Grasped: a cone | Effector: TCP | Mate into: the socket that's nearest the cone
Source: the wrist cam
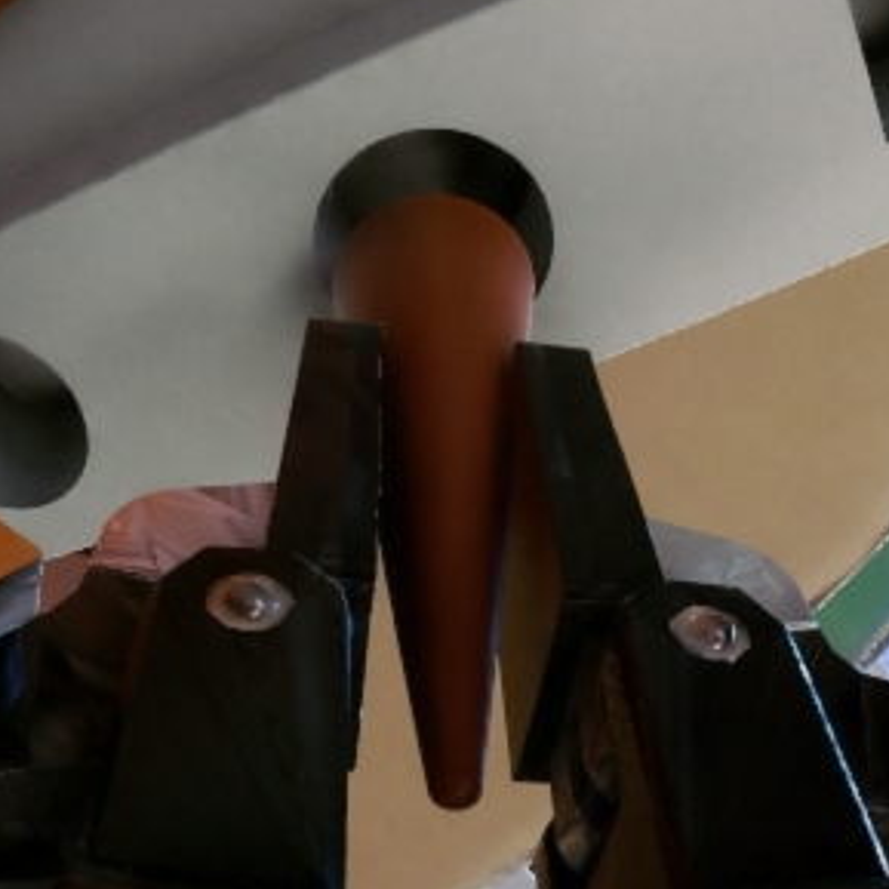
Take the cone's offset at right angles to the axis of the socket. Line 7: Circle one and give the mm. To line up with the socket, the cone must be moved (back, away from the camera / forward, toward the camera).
Forward, toward the camera, 5.3 mm
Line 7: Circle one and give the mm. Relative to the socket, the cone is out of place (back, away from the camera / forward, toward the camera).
Back, away from the camera, 5.3 mm
